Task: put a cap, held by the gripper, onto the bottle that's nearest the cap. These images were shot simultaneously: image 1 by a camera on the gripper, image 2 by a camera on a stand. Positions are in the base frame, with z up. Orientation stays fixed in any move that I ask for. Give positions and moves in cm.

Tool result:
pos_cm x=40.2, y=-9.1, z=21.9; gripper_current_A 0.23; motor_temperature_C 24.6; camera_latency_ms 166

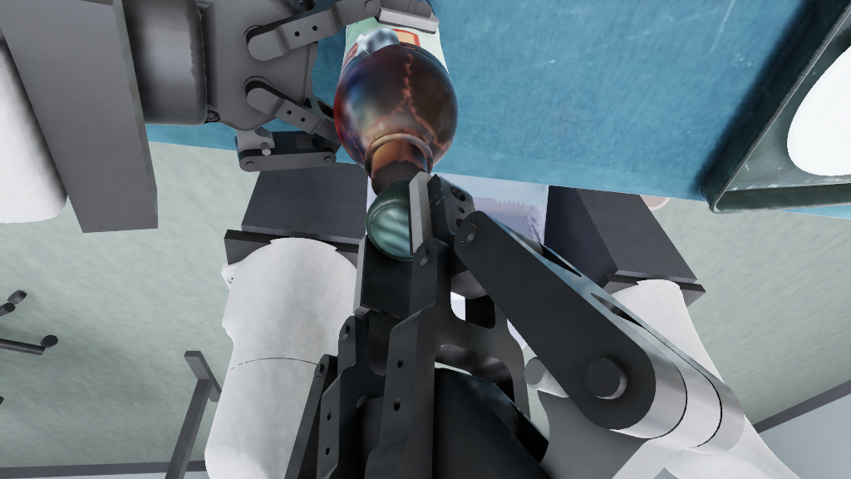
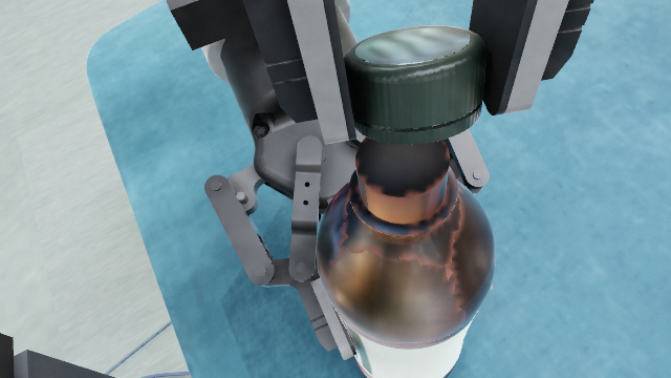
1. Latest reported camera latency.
166 ms
